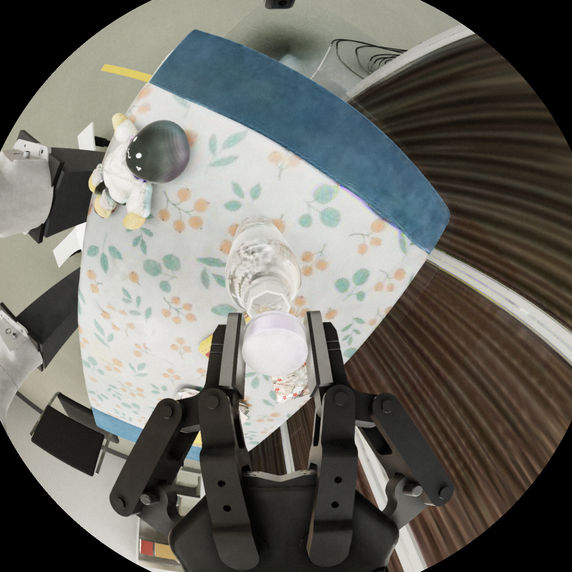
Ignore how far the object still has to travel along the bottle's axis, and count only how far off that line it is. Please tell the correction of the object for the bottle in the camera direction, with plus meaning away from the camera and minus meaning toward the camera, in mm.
-2 mm
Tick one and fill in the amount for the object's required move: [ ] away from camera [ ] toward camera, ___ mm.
Toward camera, 2 mm
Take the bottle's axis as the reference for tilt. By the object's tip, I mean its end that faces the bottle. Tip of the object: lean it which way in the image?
Left
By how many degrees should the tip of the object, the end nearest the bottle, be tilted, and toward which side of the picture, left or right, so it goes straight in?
6.2° to the left
